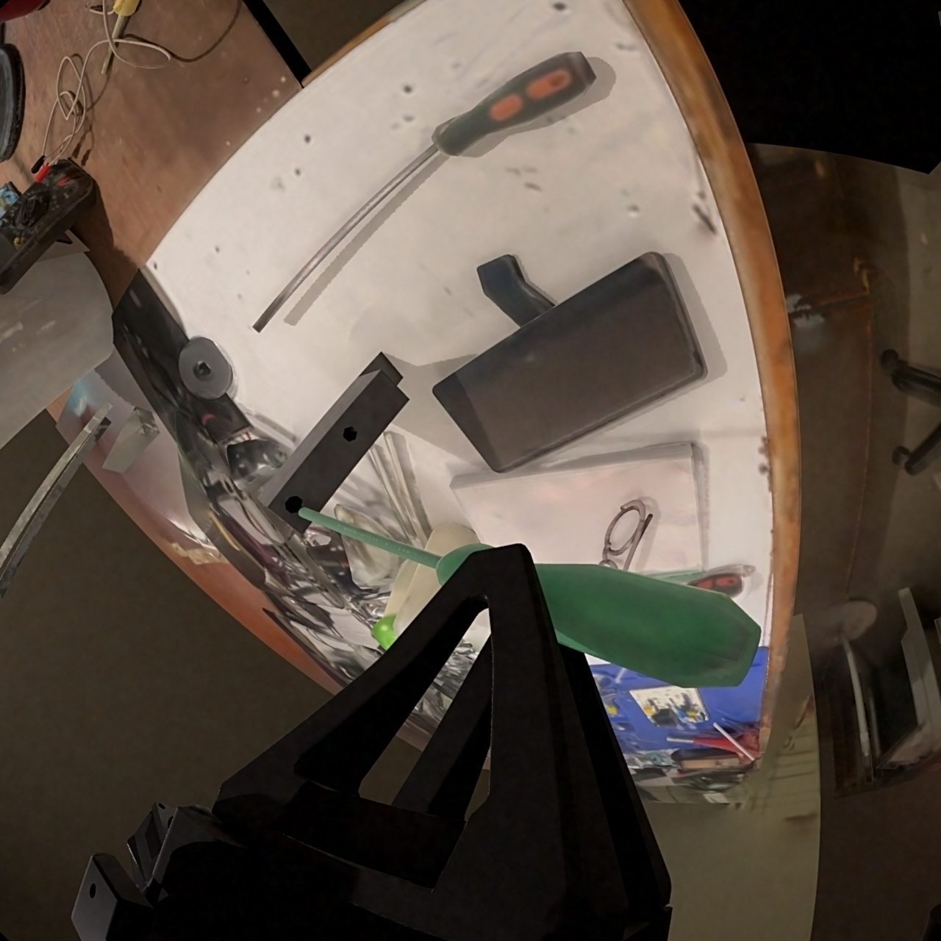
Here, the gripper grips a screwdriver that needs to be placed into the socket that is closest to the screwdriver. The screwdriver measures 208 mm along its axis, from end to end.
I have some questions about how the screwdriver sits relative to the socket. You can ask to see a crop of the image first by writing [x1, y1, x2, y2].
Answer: [260, 460, 360, 560]
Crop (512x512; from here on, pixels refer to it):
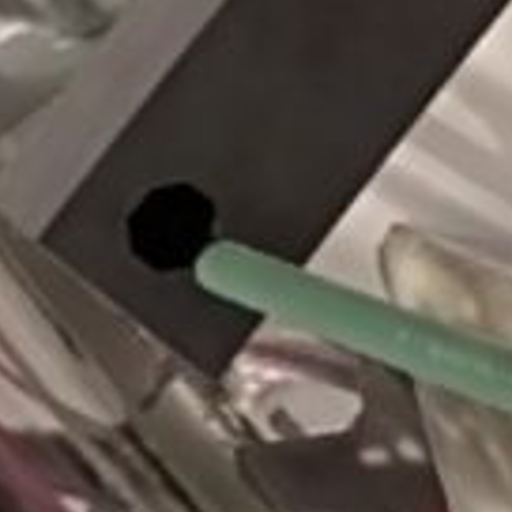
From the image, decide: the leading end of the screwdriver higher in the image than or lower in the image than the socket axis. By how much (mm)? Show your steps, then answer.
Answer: Leading end at x=218, y=264, socket at x=172, y=226
Gap along the axis ≈ 14.3 mm
Pushed straight in, it lands at x=187, y=244
Its miss has a component of 18.9 px toward the bottom of the picture
Scale that way ≈ 9.32 px/mm
Offset = 18.9 / 9.32 = 2.0 mm
Answer: lower, 2.0 mm
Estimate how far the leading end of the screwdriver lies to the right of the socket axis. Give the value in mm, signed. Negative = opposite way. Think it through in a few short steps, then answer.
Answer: Leading end at x=218, y=264, socket at x=172, y=226
Gap along the axis ≈ 14.3 mm
Pushed straight in, it lands at x=187, y=244
Its miss has a component of 13.9 px to the right
Scale that way ≈ 8.99 px/mm
Offset = 13.9 / 8.99 = 1.5 mm
Answer: 1.5
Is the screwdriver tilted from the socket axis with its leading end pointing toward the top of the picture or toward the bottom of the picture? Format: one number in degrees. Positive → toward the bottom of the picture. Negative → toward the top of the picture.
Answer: 0
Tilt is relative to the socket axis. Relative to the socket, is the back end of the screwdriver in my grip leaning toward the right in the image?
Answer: Yes
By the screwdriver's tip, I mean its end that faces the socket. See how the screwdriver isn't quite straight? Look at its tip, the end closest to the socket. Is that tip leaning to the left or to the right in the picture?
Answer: Left
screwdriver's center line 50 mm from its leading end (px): x=423, y=349
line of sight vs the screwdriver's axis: 22 deg
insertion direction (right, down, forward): [-0.57, -0.07, 0.82]
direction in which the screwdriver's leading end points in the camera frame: [-0.65, -0.06, 0.75]
